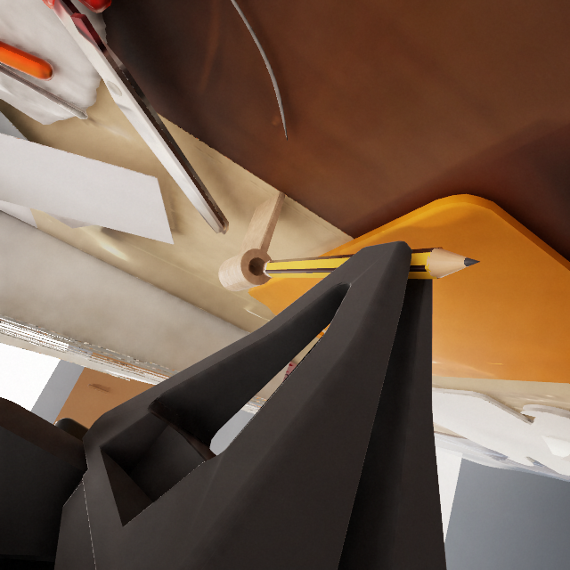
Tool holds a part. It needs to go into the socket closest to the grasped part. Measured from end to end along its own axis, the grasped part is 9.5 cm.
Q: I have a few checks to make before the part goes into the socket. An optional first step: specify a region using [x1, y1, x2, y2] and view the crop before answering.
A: [230, 230, 330, 330]
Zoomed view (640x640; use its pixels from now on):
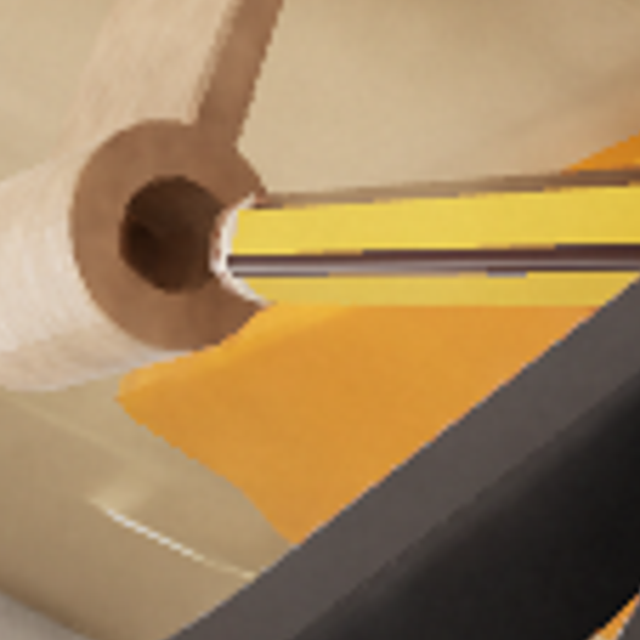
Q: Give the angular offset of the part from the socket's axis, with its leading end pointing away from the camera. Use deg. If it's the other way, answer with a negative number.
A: 6
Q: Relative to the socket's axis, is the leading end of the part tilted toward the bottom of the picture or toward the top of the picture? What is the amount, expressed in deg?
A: Up, 7°
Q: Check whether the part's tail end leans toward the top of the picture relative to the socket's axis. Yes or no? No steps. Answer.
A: No
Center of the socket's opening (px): [176, 234]
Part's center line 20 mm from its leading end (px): [400, 243]
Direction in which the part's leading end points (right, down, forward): [-0.46, -0.02, 0.89]
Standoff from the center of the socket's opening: 8.6 mm
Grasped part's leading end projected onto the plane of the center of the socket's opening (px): [188, 269]
